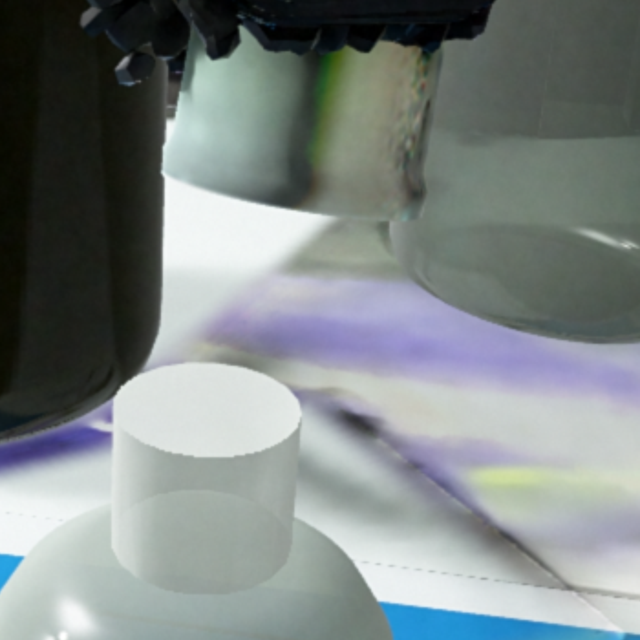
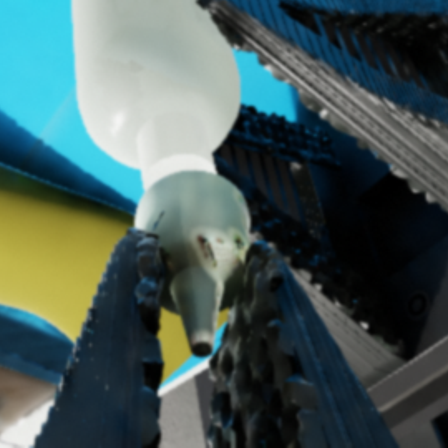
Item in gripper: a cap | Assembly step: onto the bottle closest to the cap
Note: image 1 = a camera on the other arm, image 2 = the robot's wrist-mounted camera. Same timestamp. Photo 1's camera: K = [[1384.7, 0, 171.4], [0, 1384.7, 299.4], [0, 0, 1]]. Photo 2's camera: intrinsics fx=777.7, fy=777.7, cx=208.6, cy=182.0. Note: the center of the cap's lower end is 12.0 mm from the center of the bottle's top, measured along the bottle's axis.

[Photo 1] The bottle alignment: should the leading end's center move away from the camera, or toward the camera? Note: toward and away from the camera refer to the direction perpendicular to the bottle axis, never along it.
toward
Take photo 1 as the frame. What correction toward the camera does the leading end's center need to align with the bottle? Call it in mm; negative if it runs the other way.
+3.5
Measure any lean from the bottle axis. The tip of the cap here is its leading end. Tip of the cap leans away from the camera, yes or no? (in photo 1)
No
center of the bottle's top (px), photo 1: (207, 406)
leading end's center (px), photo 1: (291, 192)
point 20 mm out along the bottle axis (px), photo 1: (221, 66)
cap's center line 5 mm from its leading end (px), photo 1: (306, 103)
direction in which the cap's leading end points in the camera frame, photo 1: [-0.15, 0.97, 0.21]
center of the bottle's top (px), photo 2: (180, 181)
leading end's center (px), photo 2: (192, 218)
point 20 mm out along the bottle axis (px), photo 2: (200, 292)
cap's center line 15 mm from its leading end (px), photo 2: (197, 293)
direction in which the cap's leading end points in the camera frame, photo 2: [-0.06, -0.54, 0.84]
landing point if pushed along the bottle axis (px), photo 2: (180, 154)
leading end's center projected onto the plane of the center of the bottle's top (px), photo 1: (278, 381)
